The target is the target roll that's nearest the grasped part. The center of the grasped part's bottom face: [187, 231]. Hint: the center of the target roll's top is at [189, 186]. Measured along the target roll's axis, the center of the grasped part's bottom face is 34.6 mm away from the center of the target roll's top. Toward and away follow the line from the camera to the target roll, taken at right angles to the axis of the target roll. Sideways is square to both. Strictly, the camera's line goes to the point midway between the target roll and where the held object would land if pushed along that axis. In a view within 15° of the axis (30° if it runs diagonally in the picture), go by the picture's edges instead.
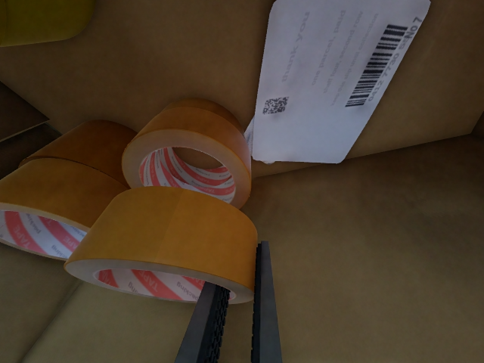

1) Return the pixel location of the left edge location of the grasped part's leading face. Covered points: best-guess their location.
[110, 213]

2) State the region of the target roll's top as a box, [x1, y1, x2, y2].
[121, 128, 251, 220]

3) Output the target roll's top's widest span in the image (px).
134 px

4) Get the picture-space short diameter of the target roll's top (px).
87 px

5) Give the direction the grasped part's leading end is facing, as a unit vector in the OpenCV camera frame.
[0.07, -0.73, 0.68]

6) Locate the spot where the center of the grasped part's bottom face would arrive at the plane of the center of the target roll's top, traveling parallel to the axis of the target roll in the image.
[197, 195]

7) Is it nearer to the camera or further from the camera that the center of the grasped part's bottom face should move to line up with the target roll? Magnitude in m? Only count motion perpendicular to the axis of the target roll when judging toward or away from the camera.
nearer, 0.0085 m

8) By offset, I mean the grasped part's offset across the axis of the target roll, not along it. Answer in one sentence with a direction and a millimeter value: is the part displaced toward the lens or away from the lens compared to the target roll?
It is displaced 8.5 mm away from the lens.

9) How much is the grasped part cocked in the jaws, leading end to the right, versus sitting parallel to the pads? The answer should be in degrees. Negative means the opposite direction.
0

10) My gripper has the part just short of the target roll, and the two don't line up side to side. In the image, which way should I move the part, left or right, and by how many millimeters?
Left, 8.9 mm

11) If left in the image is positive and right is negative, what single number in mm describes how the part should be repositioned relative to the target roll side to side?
+8.9 mm

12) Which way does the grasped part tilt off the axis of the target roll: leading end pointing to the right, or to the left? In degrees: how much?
right, 1 degree

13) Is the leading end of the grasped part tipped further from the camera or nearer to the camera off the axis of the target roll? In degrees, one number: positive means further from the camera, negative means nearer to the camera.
-4
